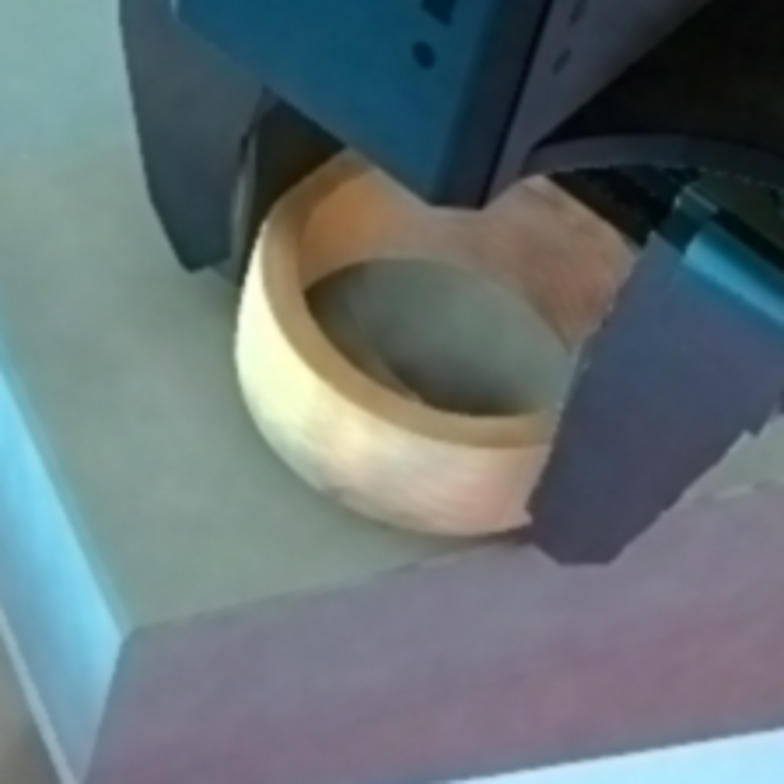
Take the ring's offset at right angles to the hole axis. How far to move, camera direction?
17.9 mm away from the camera.
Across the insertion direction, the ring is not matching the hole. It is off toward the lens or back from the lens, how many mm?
Toward the lens, 17.9 mm.
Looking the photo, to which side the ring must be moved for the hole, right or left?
Right
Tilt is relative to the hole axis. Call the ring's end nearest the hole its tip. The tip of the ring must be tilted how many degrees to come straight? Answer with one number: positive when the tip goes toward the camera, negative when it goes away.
+3°
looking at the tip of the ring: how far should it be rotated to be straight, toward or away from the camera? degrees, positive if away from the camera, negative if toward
-3°
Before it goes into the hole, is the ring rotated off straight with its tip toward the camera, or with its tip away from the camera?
It's rotated with its tip away from the camera.
